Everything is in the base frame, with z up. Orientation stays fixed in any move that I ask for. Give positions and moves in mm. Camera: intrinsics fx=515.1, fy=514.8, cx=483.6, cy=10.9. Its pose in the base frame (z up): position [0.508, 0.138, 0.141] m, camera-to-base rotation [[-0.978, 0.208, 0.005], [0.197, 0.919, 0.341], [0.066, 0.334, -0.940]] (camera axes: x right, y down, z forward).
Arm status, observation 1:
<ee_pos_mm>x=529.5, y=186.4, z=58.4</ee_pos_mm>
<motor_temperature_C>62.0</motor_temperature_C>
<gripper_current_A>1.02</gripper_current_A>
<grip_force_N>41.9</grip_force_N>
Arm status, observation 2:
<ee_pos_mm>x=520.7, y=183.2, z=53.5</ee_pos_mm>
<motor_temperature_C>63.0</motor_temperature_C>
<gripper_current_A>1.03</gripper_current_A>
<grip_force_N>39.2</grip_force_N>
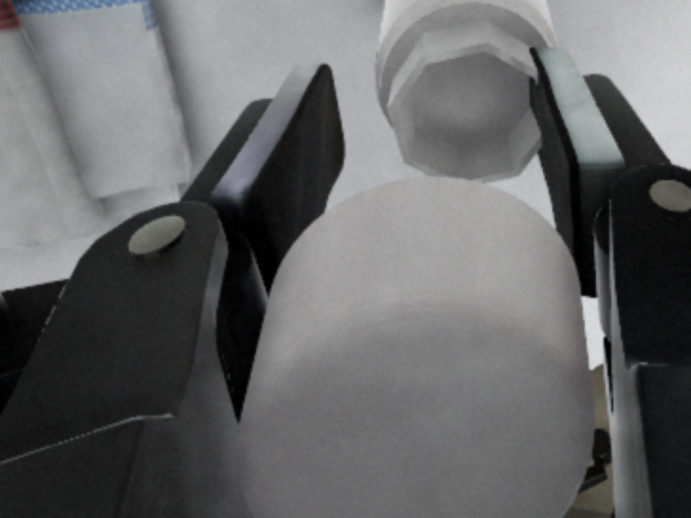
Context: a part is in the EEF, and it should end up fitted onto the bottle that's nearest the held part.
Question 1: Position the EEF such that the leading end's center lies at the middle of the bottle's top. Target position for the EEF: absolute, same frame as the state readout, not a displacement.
x=514.0, y=181.5, z=19.2
